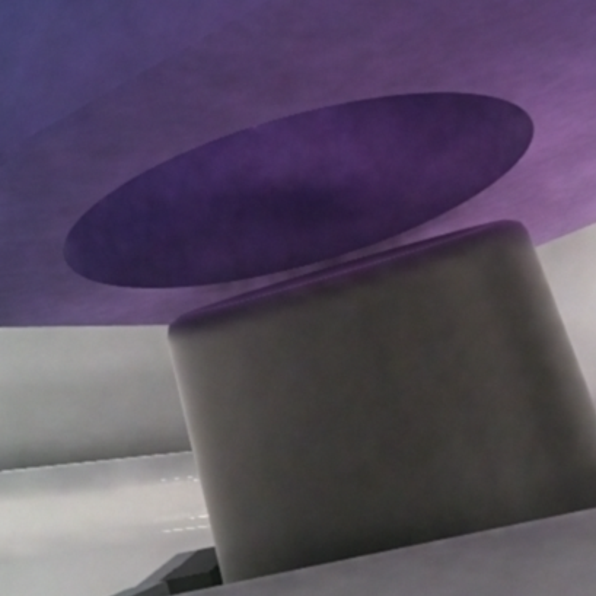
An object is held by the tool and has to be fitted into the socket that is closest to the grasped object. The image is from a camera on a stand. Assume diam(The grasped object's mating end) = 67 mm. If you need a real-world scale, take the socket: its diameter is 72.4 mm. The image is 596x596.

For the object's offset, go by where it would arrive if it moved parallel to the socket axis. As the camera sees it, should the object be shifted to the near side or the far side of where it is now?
the near side

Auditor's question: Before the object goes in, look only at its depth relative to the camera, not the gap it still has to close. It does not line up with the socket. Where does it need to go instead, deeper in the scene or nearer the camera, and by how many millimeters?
Nearer the camera, 11 mm

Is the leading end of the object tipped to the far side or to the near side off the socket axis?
Near side

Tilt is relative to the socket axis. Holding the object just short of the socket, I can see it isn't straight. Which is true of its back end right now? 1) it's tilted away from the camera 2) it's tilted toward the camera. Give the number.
1

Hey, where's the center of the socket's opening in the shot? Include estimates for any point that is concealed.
(314, 207)

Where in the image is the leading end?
(347, 265)

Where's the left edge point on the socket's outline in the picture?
(80, 276)

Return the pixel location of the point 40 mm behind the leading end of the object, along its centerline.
(415, 487)

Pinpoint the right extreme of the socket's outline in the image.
(531, 142)

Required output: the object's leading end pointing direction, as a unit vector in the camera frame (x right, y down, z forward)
[-0.28, -0.95, -0.12]

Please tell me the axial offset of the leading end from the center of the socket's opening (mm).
8 mm

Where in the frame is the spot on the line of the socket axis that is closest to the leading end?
(329, 255)

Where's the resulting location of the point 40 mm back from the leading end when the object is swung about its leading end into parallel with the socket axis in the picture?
(421, 496)

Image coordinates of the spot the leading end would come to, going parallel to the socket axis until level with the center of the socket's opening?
(332, 221)
